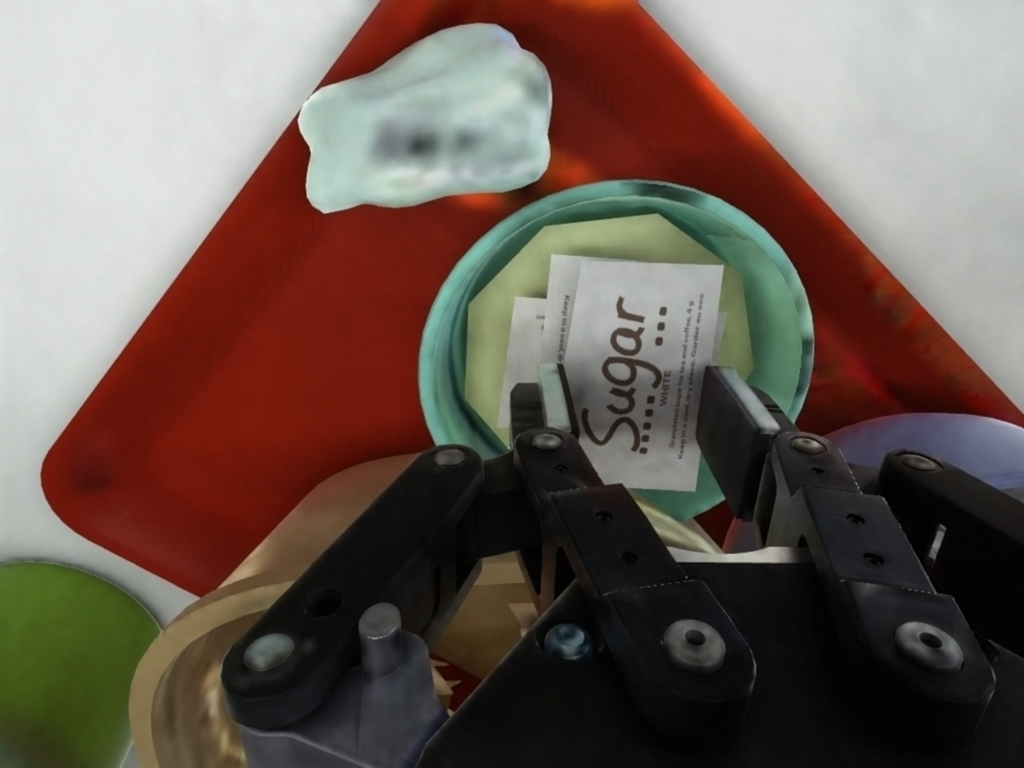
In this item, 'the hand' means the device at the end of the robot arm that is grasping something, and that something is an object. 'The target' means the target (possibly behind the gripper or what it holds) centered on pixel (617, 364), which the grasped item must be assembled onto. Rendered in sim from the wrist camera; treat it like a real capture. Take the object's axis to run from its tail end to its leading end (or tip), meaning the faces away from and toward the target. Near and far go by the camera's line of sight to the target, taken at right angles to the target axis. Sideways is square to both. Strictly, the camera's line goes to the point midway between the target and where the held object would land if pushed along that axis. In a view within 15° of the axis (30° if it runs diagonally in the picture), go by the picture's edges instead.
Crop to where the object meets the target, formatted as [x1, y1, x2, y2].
[490, 180, 820, 510]
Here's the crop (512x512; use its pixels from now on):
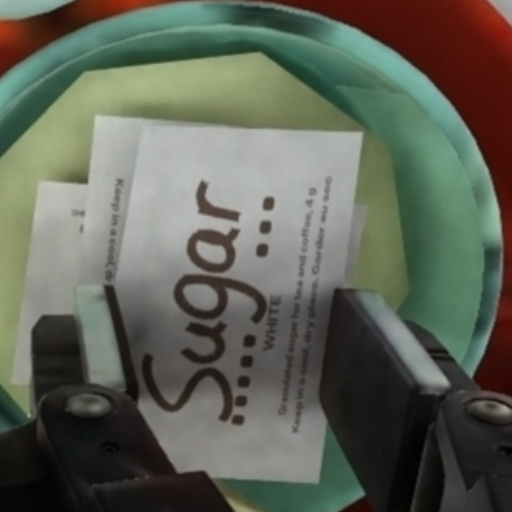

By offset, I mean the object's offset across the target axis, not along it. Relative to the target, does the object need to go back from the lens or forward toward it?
Back from the lens, 1.7 mm.

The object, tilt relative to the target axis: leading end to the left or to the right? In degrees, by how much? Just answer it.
0°
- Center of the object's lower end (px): [223, 318]
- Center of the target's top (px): [197, 285]
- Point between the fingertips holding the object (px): [212, 343]
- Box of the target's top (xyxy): [101, 158, 305, 398]
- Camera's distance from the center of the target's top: 18.7 cm
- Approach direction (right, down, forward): [-0.02, -0.45, 0.89]
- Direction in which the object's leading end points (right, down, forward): [-0.02, -0.46, 0.89]
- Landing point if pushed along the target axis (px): [205, 273]
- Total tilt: 1°
